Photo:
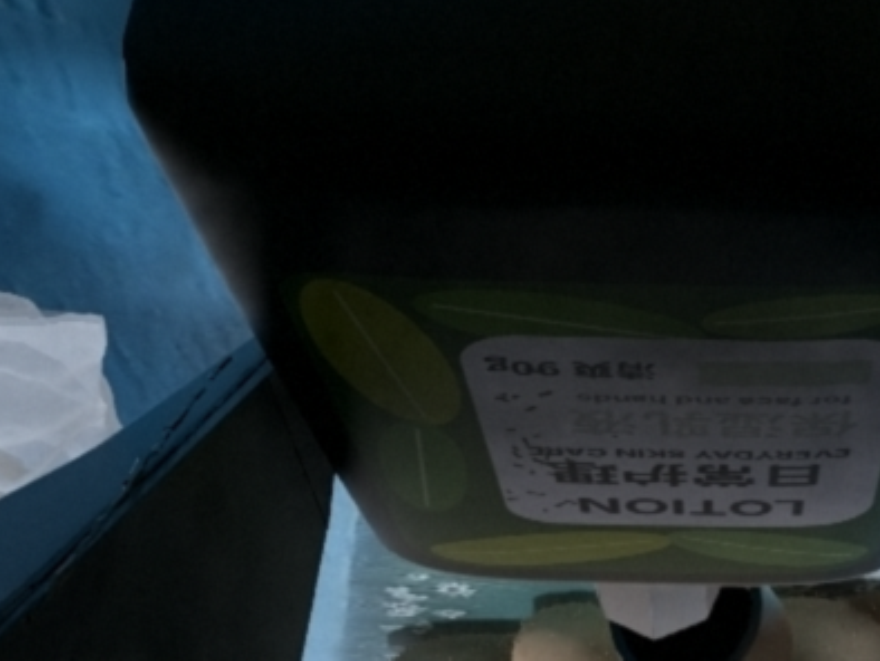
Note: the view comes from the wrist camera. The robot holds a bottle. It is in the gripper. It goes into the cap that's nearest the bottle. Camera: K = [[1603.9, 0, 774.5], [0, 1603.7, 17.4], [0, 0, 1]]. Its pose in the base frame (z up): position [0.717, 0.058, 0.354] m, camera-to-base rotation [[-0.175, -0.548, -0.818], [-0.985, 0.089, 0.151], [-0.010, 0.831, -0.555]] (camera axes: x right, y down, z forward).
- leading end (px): (658, 566)
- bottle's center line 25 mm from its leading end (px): (651, 495)
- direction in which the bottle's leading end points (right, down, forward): [-0.03, 0.58, 0.81]
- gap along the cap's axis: 27 mm
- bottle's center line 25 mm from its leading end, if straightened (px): (603, 503)
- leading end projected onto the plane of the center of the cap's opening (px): (706, 621)

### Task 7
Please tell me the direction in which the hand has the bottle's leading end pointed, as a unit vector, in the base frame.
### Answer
[-0.98, 0.21, 0.03]

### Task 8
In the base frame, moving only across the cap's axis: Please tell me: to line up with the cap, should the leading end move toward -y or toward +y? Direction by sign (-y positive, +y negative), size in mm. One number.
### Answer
-3

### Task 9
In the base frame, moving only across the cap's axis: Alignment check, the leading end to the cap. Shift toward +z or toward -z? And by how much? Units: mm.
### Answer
2 mm -z

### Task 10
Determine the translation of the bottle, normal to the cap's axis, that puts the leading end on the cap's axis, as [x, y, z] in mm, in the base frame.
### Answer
[0.0, 3.1, -2.0]

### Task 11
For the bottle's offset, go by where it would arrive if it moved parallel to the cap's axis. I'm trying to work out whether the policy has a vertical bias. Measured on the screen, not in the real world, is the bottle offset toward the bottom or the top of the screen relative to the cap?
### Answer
Bottom

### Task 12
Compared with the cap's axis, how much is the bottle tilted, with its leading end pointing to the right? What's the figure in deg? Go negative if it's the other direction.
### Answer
-12

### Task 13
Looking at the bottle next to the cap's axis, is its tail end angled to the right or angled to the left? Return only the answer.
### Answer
right

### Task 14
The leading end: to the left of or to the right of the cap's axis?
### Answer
right

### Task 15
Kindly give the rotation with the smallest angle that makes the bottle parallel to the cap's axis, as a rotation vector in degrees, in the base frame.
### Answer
[0, -2, 12]

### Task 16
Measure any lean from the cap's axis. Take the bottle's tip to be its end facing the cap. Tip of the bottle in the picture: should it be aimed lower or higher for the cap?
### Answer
higher

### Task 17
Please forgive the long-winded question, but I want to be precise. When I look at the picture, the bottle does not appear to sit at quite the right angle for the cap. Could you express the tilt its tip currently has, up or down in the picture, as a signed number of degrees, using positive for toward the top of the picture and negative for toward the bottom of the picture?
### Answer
-2°
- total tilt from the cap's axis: 12 deg
